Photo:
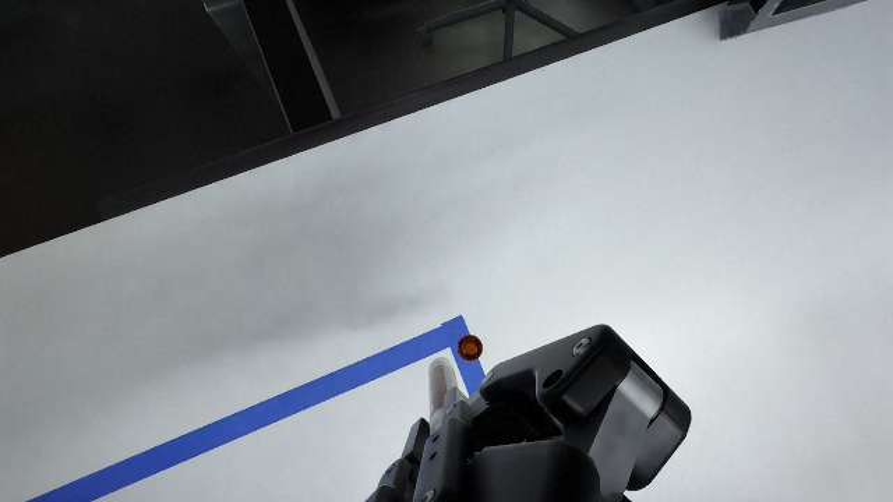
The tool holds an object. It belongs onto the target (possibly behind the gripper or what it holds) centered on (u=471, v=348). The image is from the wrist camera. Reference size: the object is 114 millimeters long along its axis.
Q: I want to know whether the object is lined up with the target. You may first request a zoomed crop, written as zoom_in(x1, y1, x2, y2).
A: zoom_in(390, 310, 530, 450)
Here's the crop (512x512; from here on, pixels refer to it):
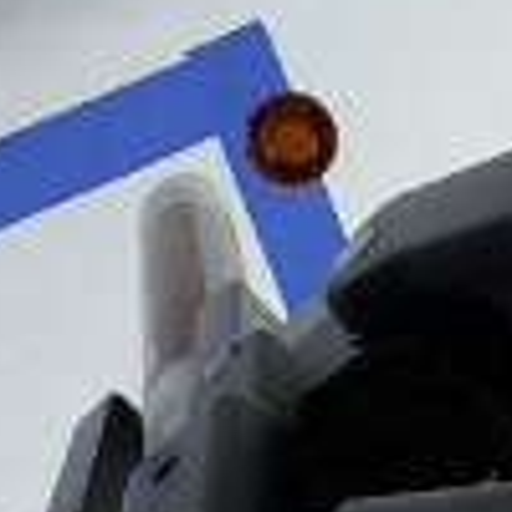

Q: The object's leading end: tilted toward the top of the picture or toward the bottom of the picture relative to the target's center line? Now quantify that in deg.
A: Up, 8°

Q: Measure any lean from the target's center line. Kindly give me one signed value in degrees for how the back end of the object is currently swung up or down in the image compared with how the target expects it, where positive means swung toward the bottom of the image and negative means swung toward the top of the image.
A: +8°

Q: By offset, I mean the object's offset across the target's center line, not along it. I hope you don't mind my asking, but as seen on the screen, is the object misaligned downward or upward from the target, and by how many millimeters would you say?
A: Downward, 13 mm

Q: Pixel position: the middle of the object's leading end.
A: (185,218)

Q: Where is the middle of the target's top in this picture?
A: (294,142)

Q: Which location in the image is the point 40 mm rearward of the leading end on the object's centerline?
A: (195,297)

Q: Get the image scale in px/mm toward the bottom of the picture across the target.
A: 5.2

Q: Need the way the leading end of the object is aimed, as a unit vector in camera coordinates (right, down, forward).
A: [-0.06, 0.02, 1.00]

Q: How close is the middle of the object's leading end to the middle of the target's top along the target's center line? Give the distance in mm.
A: Can't tell exactly from nearly end-on: about 0 to 27 mm. A side view would help.

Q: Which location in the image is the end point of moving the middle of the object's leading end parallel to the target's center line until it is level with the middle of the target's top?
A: (184,212)

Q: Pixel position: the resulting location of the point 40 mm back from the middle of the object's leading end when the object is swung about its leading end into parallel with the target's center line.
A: (194,262)
